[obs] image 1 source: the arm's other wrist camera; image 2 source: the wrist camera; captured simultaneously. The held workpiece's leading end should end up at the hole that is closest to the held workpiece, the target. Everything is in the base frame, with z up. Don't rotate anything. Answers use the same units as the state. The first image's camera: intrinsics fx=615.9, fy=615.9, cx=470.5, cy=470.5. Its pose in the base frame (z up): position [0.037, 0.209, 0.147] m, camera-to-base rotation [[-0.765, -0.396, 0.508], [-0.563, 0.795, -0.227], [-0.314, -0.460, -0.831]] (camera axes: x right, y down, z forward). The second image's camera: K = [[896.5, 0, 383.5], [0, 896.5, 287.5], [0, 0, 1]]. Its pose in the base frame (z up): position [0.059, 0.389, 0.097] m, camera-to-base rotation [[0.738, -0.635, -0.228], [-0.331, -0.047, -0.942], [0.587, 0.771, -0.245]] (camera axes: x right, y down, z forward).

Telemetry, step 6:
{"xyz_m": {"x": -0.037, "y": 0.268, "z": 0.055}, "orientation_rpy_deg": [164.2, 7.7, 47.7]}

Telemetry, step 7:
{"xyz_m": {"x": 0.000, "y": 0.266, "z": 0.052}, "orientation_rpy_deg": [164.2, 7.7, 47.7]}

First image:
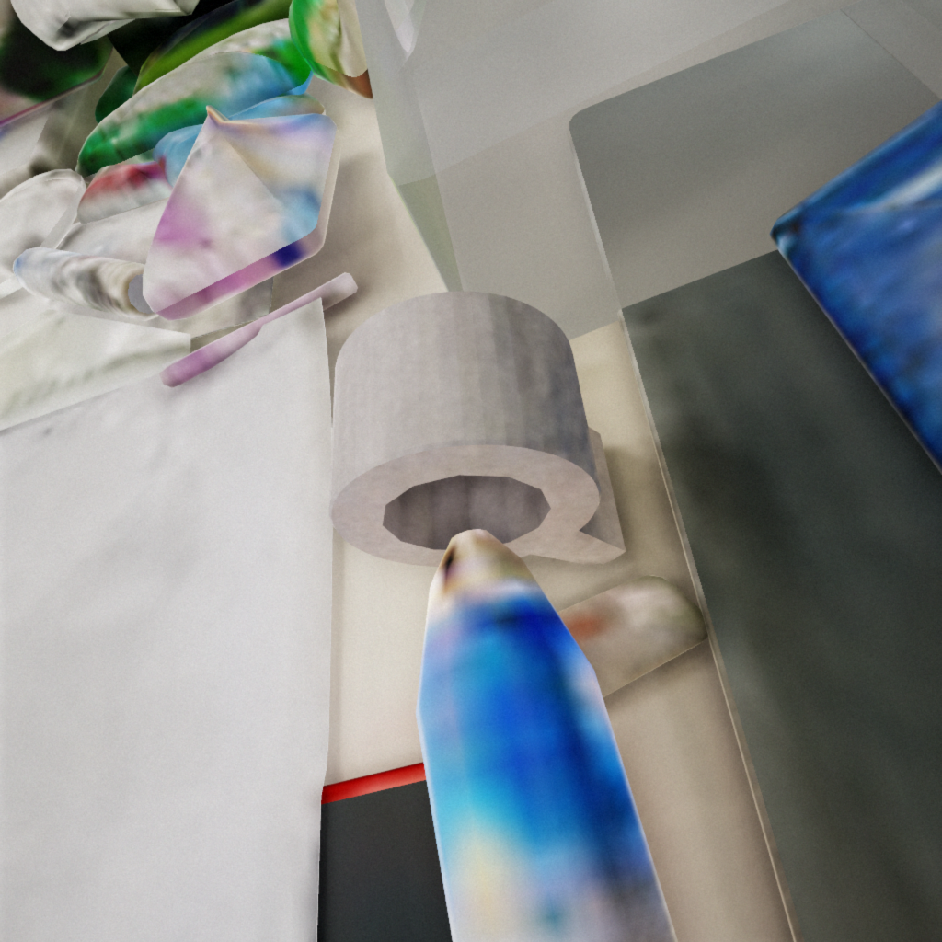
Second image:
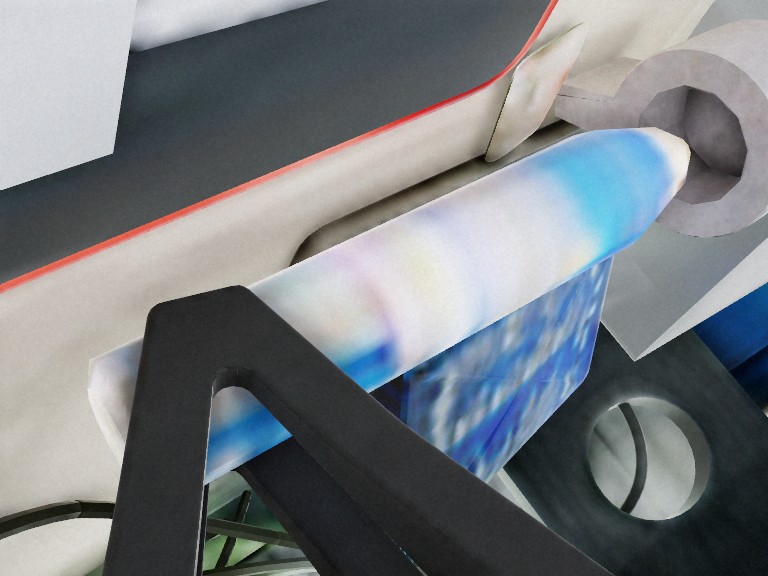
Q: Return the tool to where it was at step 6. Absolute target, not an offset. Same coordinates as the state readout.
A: {"x": -0.037, "y": 0.268, "z": 0.055}

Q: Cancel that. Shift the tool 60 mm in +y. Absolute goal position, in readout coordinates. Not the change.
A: {"x": 0.000, "y": 0.326, "z": 0.052}

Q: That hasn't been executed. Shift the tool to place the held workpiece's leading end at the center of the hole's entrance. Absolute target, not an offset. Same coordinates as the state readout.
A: {"x": 0.002, "y": 0.263, "z": 0.052}
